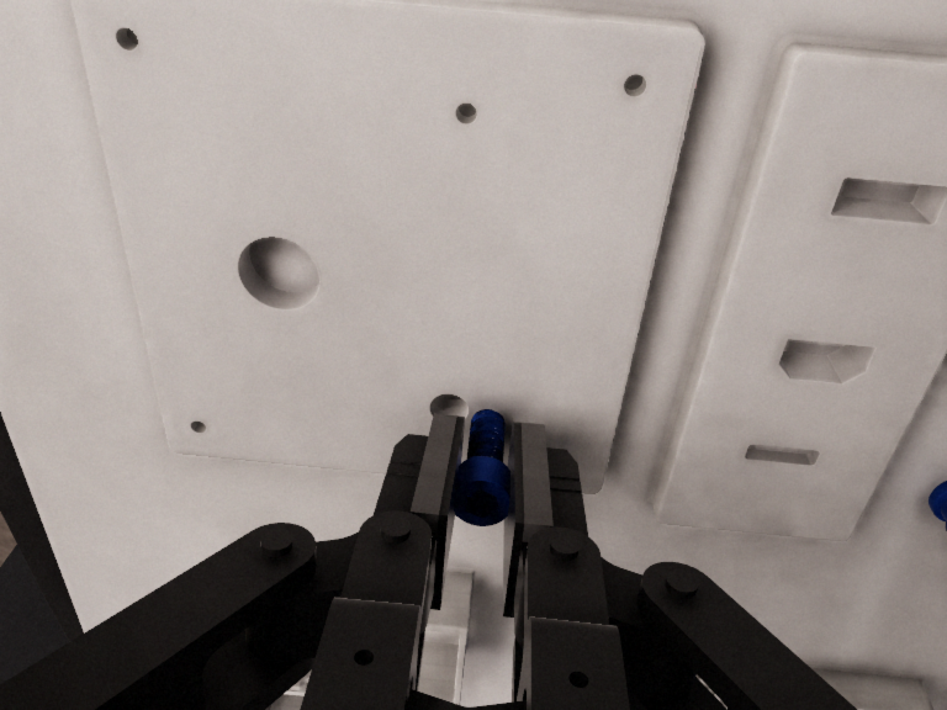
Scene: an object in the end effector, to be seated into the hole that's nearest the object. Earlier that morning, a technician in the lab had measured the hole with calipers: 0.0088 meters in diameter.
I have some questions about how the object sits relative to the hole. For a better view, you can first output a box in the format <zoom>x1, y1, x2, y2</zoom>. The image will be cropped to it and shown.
<zoom>380, 340, 570, 530</zoom>
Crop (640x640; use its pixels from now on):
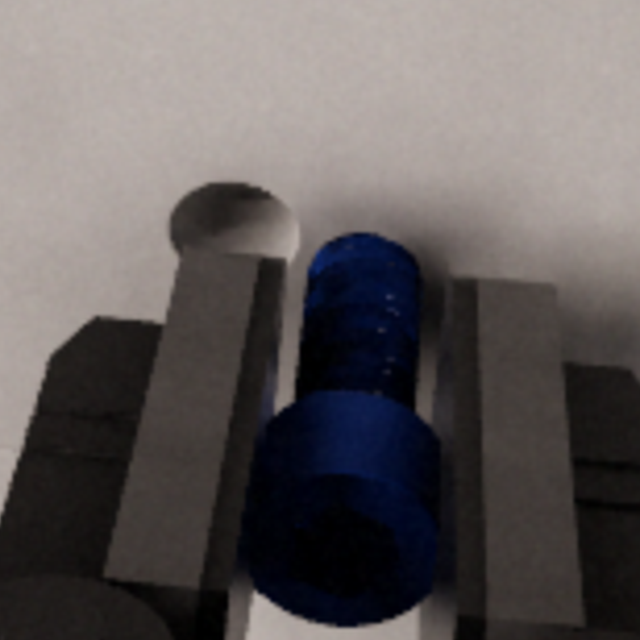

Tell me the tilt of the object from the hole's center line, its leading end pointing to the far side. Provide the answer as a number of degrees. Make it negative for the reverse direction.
4

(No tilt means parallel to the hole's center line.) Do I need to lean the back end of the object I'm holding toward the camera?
No.

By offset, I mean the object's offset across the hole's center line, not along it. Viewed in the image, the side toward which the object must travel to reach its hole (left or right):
Left

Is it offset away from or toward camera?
Away

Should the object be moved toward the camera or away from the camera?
toward the camera
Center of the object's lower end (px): (365, 275)
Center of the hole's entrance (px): (233, 233)
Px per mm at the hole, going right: 14.3
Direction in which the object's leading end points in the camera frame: [0.07, -0.52, 0.85]
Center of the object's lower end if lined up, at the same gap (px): (231, 247)
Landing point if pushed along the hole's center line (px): (366, 261)
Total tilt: 4°
